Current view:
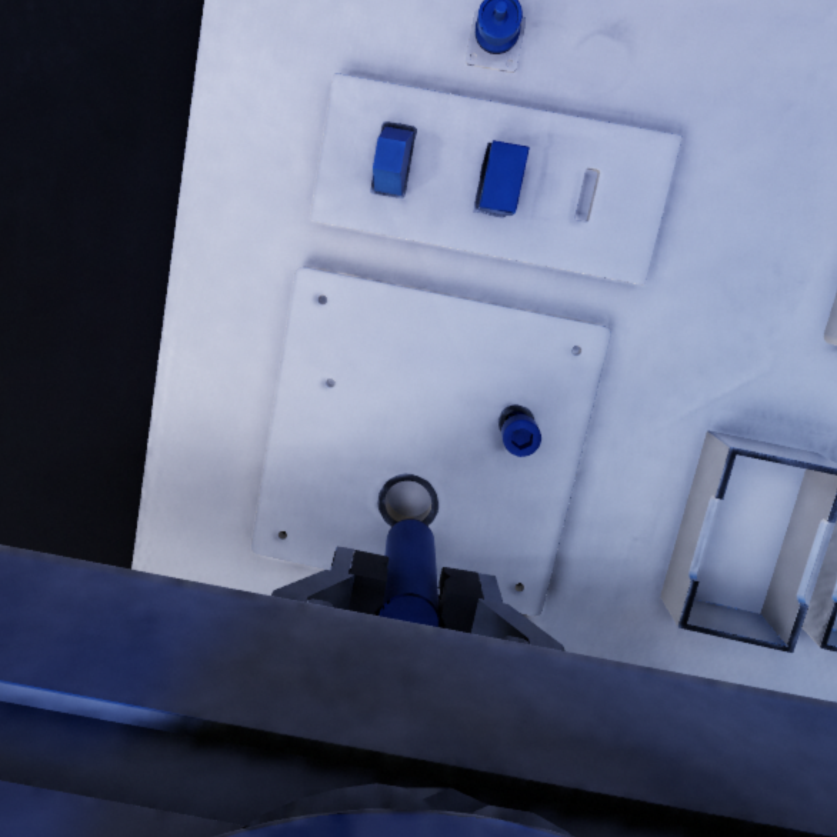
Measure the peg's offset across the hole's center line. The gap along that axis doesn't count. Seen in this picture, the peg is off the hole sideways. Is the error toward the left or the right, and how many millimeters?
Toward the right, 3.2 mm

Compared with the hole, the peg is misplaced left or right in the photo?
Right

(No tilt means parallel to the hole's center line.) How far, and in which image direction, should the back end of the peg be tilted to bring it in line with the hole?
4° to the left

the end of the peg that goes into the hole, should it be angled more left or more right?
right

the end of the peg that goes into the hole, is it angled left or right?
left

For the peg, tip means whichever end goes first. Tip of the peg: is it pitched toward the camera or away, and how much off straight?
Away, 2°

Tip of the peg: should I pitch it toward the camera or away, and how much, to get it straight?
Toward, 2°

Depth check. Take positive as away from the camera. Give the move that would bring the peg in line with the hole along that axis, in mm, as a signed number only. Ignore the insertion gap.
-1.5

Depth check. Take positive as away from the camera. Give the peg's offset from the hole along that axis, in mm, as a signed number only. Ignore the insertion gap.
+1.5

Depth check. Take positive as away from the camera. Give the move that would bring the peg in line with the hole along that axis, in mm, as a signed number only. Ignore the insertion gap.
-1.5
